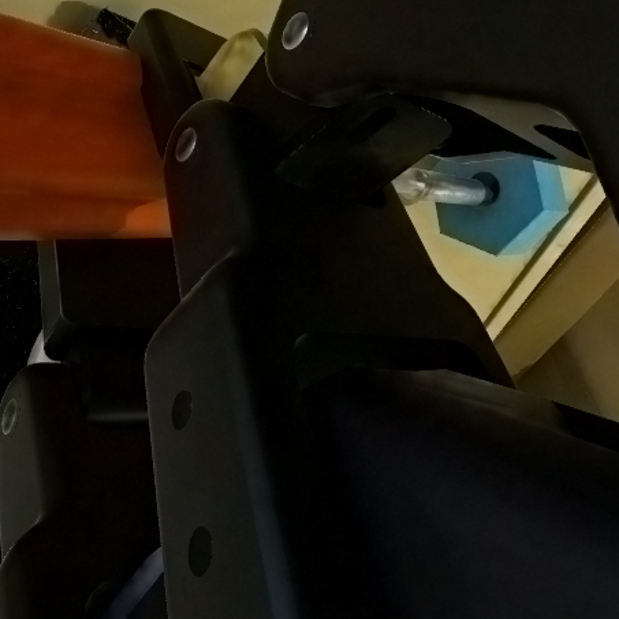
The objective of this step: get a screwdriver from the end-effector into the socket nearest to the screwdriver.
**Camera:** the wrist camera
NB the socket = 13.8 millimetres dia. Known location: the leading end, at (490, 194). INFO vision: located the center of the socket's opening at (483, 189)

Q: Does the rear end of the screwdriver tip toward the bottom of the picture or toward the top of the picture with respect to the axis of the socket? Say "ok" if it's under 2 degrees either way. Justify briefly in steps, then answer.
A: Leading end at (490, 194)
50 mm back along its center line: (427, 185)
If it were straight, that would be at (425, 186)
The difference has a component of 1.2 px toward the top of the picture
At about 3.2 px/mm, that's 1.2 / 3.2 = 0.4 mm
Its rear end leans asin(0.4 / 50) = 0° that way
Answer: ok

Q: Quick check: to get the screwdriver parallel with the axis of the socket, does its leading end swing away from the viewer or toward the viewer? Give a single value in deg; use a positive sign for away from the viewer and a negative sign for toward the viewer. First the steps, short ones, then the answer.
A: Leading end at (490, 194)
50 mm back along its center line: (427, 185)
If it were straight, that would be at (425, 186)
The difference has a component of 1.5 px toward the viewer
At about 2.74 px/mm, that's 1.5 / 2.74 = 0.5 mm
Its rear end leans asin(0.5 / 50) = 1° that way, so its leading end points away from the viewer
Answer: -1

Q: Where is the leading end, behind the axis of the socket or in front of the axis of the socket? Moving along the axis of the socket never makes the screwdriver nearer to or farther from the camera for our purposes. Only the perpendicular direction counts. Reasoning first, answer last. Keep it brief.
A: Leading end at (490, 194), socket at (483, 189)
Gap along the axis ≈ 1.4 mm
Pushed straight in, it lands at (492, 194)
Its miss has a component of 9.6 px toward the viewer
Scale that way ≈ 2.34 px/mm
Offset = 9.6 / 2.34 = 4.1 mm
Answer: In front

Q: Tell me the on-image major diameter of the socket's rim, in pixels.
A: 35

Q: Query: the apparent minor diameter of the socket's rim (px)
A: 32

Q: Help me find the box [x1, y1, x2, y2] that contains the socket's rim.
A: [467, 171, 499, 206]

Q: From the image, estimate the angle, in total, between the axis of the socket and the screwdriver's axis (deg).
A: 1
